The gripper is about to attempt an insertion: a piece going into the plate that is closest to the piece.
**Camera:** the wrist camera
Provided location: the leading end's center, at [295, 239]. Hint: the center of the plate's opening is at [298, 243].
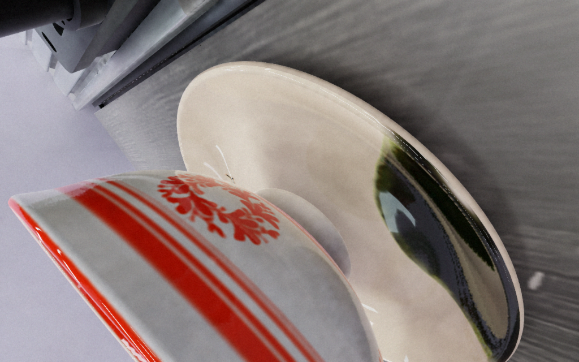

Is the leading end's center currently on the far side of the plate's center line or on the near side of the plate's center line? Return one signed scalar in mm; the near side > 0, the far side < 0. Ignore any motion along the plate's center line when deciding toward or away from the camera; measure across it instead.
11
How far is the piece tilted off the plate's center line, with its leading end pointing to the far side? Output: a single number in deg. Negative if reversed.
8
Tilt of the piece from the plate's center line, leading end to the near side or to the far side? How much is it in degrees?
Far side, 8°
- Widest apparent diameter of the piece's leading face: 128 px
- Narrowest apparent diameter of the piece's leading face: 69 px
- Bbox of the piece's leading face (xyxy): [248, 186, 353, 287]
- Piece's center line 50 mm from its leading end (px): [193, 352]
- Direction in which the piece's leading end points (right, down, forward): [0.58, -0.51, 0.64]
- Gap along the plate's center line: 4 mm
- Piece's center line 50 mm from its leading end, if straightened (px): [193, 354]
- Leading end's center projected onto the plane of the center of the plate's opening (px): [302, 232]
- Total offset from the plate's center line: 11 mm
